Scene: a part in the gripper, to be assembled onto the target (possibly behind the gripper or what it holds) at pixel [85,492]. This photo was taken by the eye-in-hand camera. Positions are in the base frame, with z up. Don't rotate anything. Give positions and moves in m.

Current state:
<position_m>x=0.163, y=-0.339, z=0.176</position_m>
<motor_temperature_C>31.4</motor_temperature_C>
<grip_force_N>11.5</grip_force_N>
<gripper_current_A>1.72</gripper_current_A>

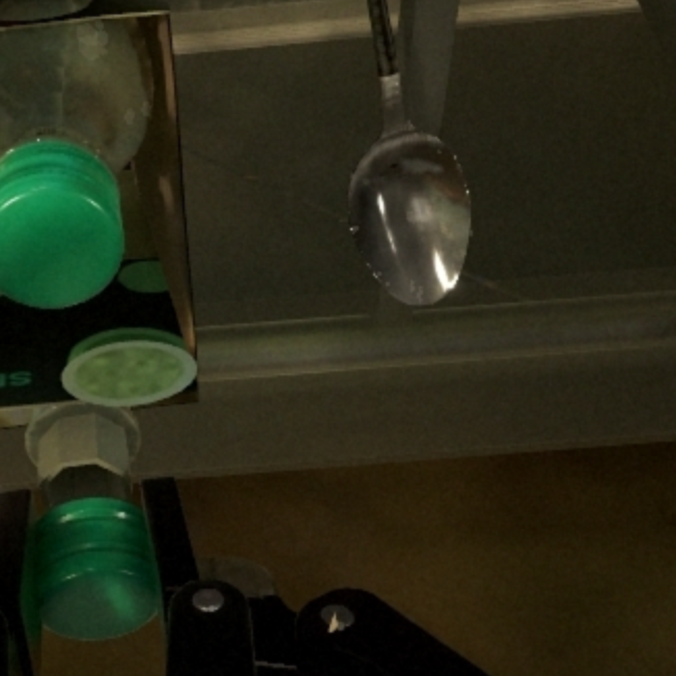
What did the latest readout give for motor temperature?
31.4 C

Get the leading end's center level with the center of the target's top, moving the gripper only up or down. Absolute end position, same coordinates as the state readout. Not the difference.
x=0.163, y=-0.339, z=0.168
